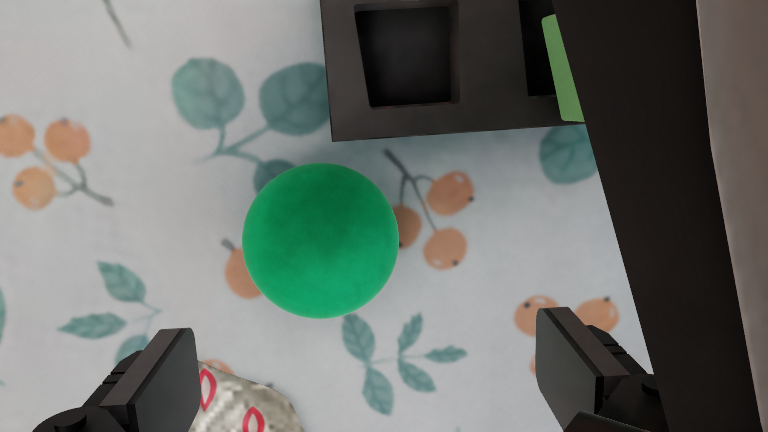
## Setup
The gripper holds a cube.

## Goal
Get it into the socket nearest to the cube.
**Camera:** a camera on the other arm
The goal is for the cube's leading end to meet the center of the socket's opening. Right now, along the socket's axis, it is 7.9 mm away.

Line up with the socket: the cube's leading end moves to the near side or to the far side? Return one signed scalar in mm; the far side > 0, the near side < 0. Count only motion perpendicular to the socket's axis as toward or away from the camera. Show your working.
Leading end at (595, 62), socket at (569, 44)
Gap along the axis ≈ 7.9 mm
Pushed straight in, it lands at (587, 63)
Its miss has a component of 16.6 px to the far side
Scale that way ≈ 2.62 px/mm
Offset = 16.6 / 2.62 = 6.3 mm
Answer: -6.3
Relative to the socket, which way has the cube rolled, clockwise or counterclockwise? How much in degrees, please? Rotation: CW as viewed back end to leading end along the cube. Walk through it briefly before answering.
Across its leading end, its midline runs from (590, 9) to (600, 113)
Matched to the socket, that would run from (595, 8) to (595, 114)
So it's rolled about 6° counterclockwise
Answer: counterclockwise, 6°
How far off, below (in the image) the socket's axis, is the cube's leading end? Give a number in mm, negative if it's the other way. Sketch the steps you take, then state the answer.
Leading end at (595, 62), socket at (569, 44)
Gap along the axis ≈ 7.9 mm
Pushed straight in, it lands at (587, 63)
Its miss has a component of 21.2 px toward the bottom of the picture
Scale that way ≈ 2.72 px/mm
Offset = 21.2 / 2.72 = 7.8 mm
Answer: 7.8
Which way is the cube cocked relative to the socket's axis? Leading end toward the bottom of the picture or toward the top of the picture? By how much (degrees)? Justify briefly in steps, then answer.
Leading end at (595, 62)
10 mm back along its center line: (608, 60)
If it were straight, that would be at (606, 61)
The difference has a component of 0.9 px toward the top of the picture
At about 2.93 px/mm, that's 0.9 / 2.93 = 0.3 mm
Its back end leans asin(0.3 / 10) = 2° that way, so its leading end points toward the bottom of the picture
Answer: down, 2°
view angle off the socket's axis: 20°
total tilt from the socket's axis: 5°
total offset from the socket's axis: 10.1 mm
